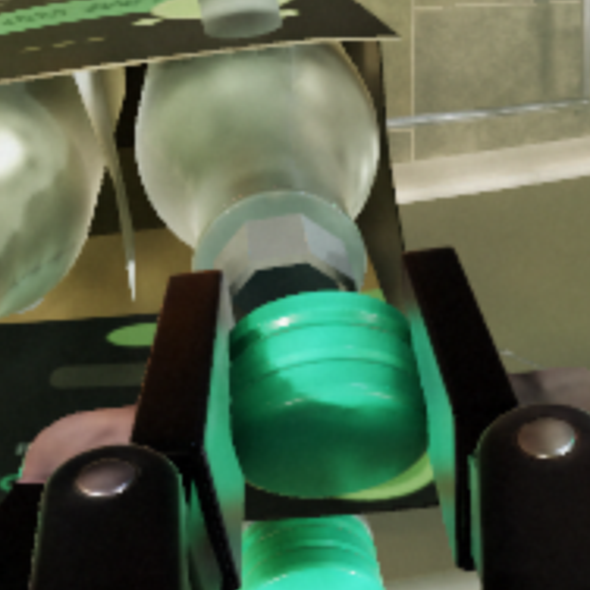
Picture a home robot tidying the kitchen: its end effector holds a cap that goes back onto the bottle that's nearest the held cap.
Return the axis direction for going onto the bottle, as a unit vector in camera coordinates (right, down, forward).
[-0.11, -0.27, 0.96]
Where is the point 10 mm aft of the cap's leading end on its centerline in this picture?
(326, 416)
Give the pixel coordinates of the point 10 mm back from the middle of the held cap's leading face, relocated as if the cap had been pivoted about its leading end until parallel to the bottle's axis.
(328, 397)
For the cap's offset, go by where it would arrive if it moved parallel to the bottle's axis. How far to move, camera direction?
2.3 mm toward the camera.
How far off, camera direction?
2.3 mm too far from the camera.
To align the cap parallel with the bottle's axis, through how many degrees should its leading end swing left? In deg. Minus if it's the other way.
4
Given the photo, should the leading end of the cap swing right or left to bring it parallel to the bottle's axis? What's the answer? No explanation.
Left
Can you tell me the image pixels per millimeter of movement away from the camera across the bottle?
6.2
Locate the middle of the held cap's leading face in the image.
(318, 352)
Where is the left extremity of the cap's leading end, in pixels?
(220, 365)
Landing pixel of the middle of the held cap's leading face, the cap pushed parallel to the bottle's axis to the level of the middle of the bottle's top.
(312, 327)
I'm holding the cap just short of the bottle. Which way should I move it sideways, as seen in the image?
Left.
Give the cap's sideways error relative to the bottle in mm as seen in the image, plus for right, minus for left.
+2.7 mm
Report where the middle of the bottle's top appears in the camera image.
(290, 317)
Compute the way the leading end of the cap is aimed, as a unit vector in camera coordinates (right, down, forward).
[-0.09, -0.57, 0.82]
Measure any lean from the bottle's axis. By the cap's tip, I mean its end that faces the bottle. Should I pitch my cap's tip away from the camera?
Yes.
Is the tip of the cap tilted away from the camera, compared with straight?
No
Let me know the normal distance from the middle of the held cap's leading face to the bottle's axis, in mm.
3.5
